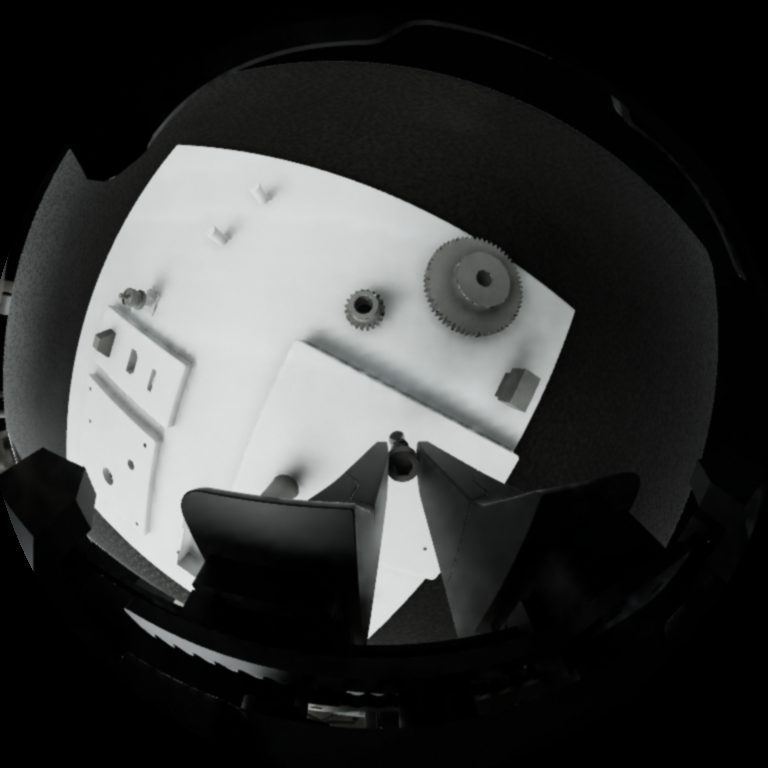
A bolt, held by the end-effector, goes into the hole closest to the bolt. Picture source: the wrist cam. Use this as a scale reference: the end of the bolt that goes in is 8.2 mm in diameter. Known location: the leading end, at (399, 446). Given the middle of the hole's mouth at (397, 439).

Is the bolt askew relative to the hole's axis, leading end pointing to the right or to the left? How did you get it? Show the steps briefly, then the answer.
Leading end at (399, 446)
20 mm back along its center line: (401, 460)
If it were straight, that would be at (404, 461)
The difference has a component of 2.1 px to the left
At about 2.49 px/mm, that's 2.1 / 2.49 = 0.8 mm
Its back end leans asin(0.8 / 20) = 2° that way, so its leading end points to the right
=> right

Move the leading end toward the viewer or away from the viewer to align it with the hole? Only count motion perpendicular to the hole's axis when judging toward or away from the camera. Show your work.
Leading end at (399, 446), hole at (397, 439)
Gap along the axis ≈ 20.3 mm
Pushed straight in, it lands at (396, 435)
Its miss has a component of 3.3 px toward the viewer
Scale that way ≈ 1.76 px/mm
Offset = 3.3 / 1.76 = 1.9 mm
=> away

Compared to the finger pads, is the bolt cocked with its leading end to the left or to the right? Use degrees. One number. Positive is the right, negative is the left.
+3

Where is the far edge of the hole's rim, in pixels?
(399, 446)

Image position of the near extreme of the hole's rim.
(395, 431)

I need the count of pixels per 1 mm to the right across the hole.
1.8

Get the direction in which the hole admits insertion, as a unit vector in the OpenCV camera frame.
[-0.03, -0.07, 1.00]

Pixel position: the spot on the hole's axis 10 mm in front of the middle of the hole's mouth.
(399, 444)

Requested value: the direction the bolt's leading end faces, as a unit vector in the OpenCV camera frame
[0.02, -0.05, 1.00]

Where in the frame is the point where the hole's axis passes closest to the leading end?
(400, 450)
